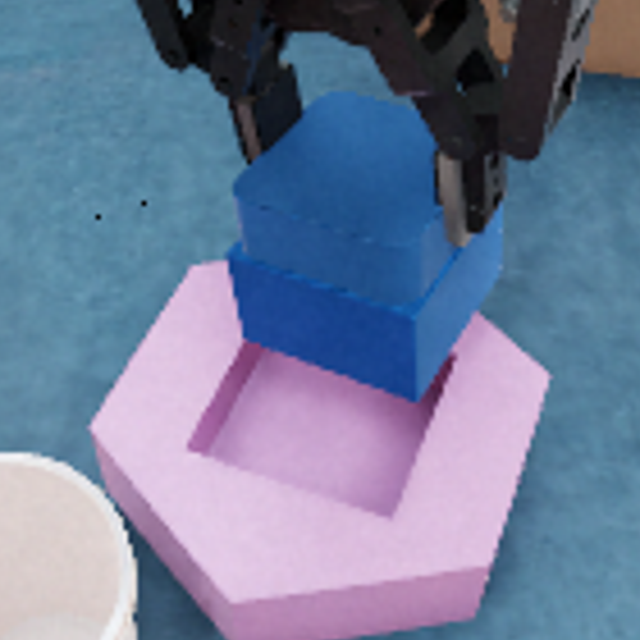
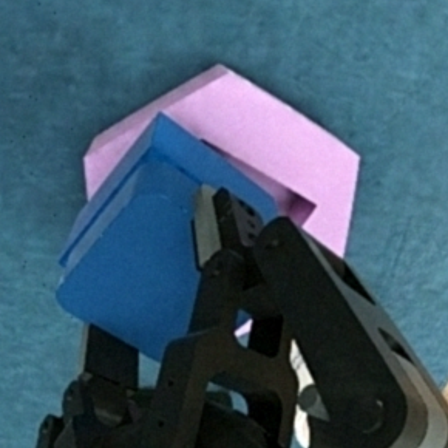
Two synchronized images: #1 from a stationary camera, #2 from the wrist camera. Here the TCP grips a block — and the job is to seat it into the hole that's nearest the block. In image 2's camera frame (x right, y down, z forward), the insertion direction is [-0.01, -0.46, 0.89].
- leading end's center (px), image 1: [374, 304]
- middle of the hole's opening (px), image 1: [325, 400]
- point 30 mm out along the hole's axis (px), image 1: [327, 341]
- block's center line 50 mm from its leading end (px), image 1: [365, 188]
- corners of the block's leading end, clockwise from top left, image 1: [338, 221], [501, 272], [417, 404], [241, 338]
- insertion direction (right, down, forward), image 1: [-0.16, 0.63, 0.76]
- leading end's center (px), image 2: [174, 206]
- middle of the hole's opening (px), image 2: [224, 229]
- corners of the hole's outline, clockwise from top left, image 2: [200, 137], [317, 205], [243, 304], [131, 253]
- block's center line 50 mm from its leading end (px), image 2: [167, 276]
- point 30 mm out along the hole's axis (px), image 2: [232, 259]
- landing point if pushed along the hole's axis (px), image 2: [173, 193]
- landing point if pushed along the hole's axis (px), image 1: [371, 334]
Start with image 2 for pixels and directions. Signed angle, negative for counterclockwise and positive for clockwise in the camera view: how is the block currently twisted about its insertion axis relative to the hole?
8°
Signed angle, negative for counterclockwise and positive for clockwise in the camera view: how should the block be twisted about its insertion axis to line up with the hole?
-8°
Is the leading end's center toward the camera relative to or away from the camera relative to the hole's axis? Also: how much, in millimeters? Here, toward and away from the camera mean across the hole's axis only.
toward, 24.3 mm
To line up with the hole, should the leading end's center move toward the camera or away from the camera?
away
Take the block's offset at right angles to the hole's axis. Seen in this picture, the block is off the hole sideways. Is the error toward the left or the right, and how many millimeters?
Toward the left, 22.1 mm
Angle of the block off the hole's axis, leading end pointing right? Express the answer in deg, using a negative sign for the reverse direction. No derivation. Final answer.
5
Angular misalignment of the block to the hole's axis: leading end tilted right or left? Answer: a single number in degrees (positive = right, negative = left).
5
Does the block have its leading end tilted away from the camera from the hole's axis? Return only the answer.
no
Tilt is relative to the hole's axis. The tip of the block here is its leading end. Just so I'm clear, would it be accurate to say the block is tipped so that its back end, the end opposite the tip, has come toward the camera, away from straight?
No
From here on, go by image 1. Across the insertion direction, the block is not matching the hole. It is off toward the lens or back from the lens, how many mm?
Back from the lens, 29.6 mm.
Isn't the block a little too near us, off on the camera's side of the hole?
No
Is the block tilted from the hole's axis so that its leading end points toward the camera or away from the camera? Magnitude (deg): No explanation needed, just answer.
toward, 3°
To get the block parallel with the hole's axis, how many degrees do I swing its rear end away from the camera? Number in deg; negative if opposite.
-3
